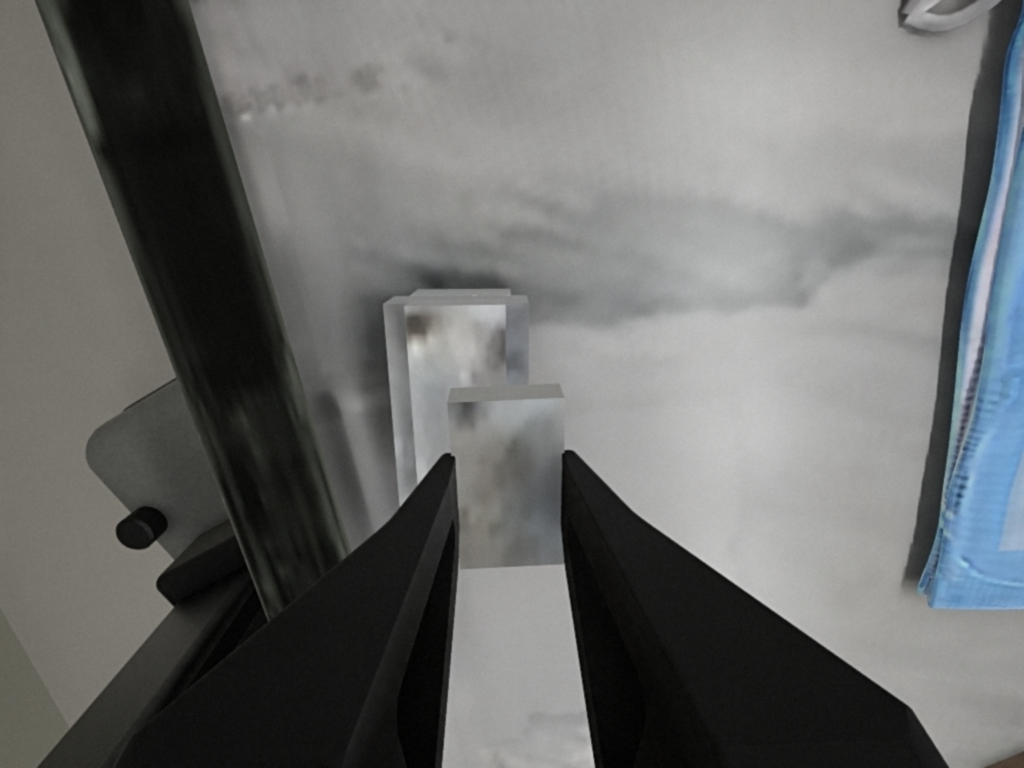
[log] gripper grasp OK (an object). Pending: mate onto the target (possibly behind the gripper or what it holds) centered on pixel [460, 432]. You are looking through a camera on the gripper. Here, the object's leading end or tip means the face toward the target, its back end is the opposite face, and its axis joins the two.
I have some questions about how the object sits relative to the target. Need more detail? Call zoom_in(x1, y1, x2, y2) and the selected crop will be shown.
zoom_in(280, 200, 710, 630)
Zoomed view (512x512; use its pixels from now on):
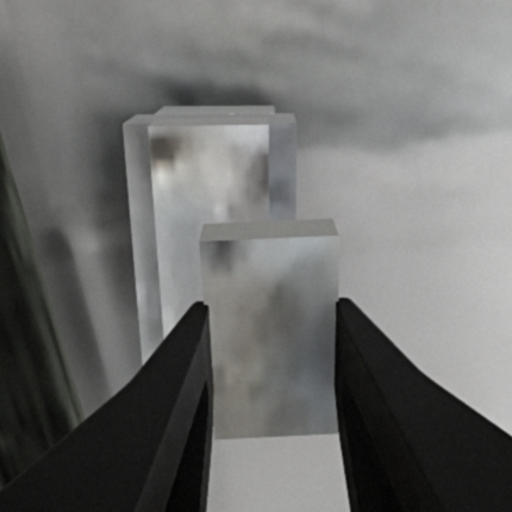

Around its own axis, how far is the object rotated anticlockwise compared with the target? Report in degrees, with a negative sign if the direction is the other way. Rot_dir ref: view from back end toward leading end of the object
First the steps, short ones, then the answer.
Across its leading end, its midline runs from (210,322) to (332,317)
Matched to the target, that would run from (210,321) to (332,318)
So it's rolled about 1° anticlockwise
So: 1

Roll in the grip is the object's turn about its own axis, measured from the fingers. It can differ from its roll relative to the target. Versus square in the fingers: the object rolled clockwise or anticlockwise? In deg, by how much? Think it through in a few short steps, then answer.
Across its leading end, its midline runs from (210,322) to (332,317)
Square in the fingers, that would run from (210,321) to (332,318)
So it's rolled about 1° anticlockwise
So: anticlockwise, 1°

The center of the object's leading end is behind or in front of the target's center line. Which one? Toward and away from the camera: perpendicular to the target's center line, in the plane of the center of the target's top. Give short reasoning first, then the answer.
Leading end at (271,320), target at (214,277)
Gap along the axis ≈ 34.2 mm
Pushed straight on, it lands at (270,258)
Its miss has a component of 24.1 px toward the viewer
Scale that way ≈ 3.57 px/mm
Offset = 24.1 / 3.57 = 6.8 mm
So: in front

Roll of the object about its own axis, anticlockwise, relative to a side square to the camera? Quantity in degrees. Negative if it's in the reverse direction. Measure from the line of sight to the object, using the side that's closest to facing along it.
-1

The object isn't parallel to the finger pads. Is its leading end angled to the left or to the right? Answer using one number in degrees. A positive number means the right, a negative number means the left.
0
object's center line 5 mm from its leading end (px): (272,332)
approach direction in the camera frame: [-0.02, -0.31, 0.95]
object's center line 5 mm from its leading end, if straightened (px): (272,332)
